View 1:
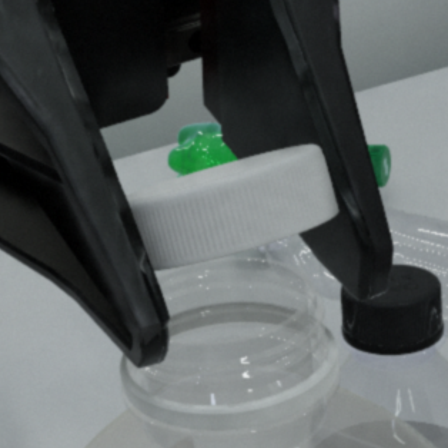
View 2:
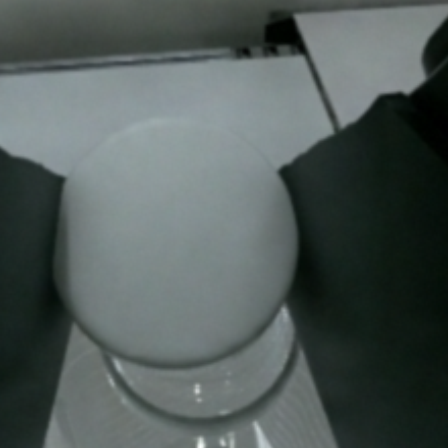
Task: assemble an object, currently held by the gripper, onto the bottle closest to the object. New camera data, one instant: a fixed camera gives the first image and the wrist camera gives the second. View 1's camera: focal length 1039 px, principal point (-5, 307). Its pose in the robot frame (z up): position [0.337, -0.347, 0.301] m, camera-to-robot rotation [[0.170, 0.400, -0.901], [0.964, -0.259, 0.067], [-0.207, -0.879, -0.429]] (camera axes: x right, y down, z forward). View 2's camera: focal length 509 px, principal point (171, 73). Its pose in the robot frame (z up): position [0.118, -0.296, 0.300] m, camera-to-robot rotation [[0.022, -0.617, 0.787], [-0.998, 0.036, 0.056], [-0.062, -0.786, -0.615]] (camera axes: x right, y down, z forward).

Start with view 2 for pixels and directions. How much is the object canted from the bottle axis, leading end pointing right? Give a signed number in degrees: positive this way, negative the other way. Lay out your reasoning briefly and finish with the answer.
Leading end at (174, 245)
10 mm back along its center line: (173, 228)
If it were straight, that would be at (170, 210)
The difference has a component of 1.2 px right
At about 6.27 px/mm, that's 1.2 / 6.27 = 0.2 mm
Its rear end leans asin(0.2 / 10) = 1° that way, so its leading end points left
Final answer: -1

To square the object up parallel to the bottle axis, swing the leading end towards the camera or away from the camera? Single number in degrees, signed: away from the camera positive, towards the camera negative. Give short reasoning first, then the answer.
If it were straight, the object would be seen about 33° from end-on
It's seen about 15° from end-on
Its rear end leans 33 - 15 = 18° towards the camera, so its leading end points away from the camera
Final answer: -18
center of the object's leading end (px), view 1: (229, 239)
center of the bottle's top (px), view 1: (218, 297)
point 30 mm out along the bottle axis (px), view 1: (198, 144)
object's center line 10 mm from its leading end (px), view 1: (215, 186)
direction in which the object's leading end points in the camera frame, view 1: [0.29, 0.95, 0.13]
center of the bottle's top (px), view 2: (196, 278)
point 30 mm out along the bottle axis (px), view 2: (190, 170)
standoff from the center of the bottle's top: 10.7 mm
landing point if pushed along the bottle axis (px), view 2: (177, 279)
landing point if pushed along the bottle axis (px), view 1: (235, 292)
